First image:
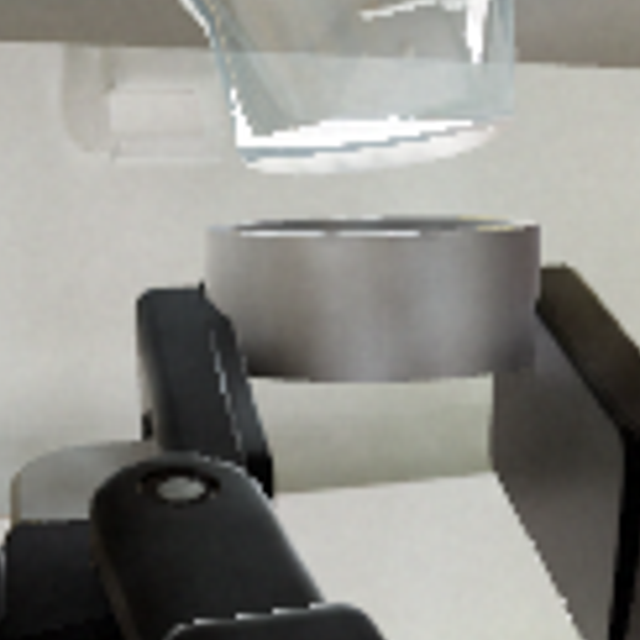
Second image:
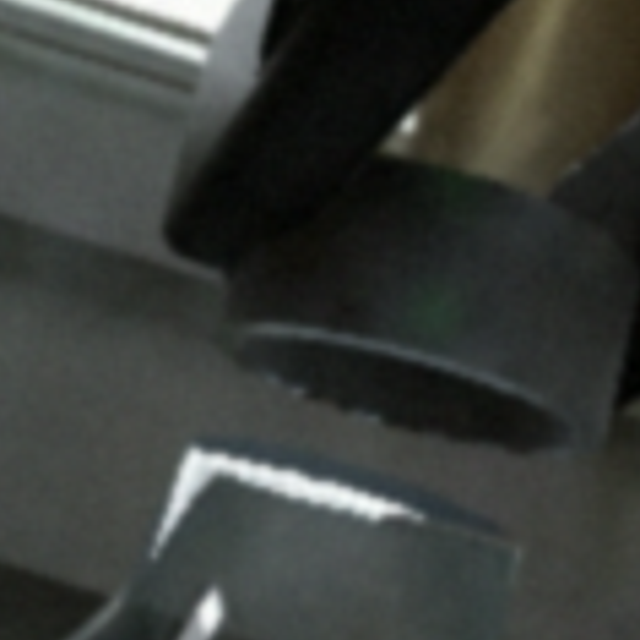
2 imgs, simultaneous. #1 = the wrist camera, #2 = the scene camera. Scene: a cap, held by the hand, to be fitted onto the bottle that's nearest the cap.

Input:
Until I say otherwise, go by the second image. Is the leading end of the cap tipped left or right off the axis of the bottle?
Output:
right

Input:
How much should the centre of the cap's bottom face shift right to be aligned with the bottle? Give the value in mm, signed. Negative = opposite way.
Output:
-1.2

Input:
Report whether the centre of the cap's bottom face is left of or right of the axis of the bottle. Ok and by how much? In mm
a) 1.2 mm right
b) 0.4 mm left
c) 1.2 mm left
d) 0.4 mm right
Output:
a

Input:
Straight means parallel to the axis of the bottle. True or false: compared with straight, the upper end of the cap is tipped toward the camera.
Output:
False

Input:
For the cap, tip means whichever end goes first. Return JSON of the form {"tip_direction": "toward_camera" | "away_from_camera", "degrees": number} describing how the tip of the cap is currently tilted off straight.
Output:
{"tip_direction": "toward_camera", "degrees": 15}
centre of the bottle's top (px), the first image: (378, 138)
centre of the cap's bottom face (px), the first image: (372, 224)
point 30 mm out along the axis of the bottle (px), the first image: (422, 475)
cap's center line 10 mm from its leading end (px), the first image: (373, 338)
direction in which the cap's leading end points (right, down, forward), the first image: [-0.02, -1.00, 0.02]
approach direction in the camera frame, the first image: [-0.09, -0.96, 0.27]
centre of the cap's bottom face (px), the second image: (405, 396)
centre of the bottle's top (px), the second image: (356, 492)
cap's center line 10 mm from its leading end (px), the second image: (440, 270)
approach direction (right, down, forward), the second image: [-0.31, 0.95, 0.04]
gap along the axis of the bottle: 7.6 mm
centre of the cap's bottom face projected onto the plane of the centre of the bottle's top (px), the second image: (373, 495)
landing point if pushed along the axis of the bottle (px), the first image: (360, 141)

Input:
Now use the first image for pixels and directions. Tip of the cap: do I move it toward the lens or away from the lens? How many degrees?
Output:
Away from the lens, 14°
